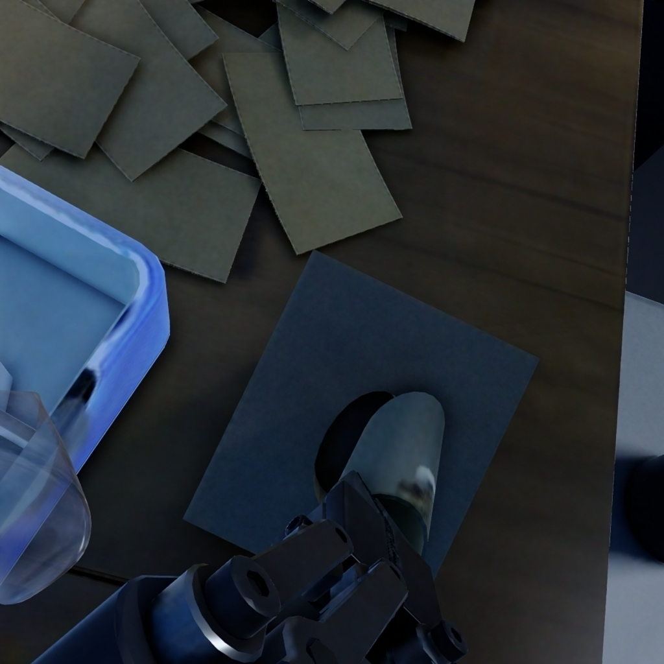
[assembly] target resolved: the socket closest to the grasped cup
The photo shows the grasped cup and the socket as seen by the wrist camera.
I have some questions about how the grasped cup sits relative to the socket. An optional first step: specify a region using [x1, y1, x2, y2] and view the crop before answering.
[260, 290, 570, 600]
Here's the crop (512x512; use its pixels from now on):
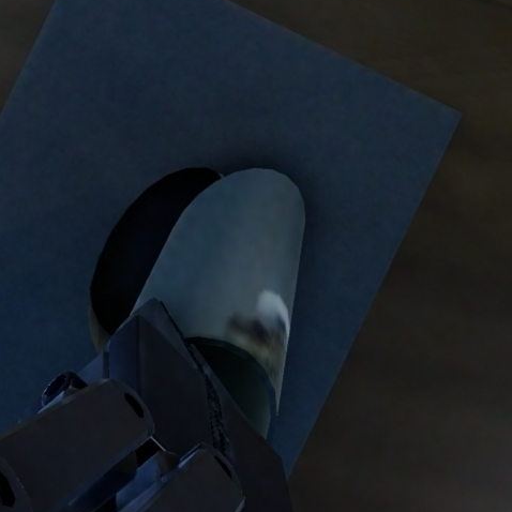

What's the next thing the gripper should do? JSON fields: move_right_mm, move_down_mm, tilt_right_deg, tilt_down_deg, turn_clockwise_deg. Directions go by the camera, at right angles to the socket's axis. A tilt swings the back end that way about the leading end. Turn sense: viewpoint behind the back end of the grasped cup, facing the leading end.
{"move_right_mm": -11.5, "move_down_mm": 7.1, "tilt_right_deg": 16, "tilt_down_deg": -29, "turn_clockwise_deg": 0}
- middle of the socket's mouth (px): (166, 270)
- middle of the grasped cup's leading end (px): (233, 240)
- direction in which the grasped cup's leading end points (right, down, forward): [0.26, -0.48, 0.84]
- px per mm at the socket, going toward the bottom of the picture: 5.3

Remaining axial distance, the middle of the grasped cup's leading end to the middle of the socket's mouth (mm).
Unclear from nearly end-on: roughly 5 to 29 mm. A look from the side would settle it.
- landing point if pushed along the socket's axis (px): (227, 233)
